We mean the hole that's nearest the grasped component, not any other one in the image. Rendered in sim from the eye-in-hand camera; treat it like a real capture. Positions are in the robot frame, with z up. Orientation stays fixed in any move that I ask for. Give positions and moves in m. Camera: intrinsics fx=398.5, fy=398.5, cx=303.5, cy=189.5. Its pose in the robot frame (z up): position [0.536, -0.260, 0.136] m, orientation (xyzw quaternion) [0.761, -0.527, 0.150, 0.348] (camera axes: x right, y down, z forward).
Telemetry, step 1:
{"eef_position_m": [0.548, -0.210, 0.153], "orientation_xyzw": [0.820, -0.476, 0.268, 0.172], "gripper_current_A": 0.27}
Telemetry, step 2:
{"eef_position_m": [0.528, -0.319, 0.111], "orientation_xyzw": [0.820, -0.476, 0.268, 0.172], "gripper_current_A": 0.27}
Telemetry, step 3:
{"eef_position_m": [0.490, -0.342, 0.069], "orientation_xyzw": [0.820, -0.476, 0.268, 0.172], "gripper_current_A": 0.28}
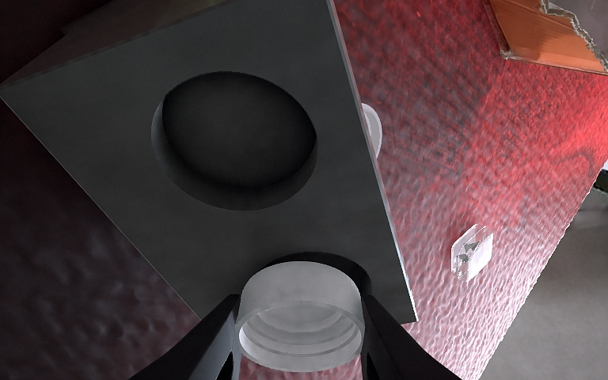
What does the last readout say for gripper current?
0.28 A
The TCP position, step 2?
[0.528, -0.319, 0.111]
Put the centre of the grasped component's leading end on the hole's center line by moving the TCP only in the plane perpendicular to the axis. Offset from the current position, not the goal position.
[0.001, -0.002, 0.002]
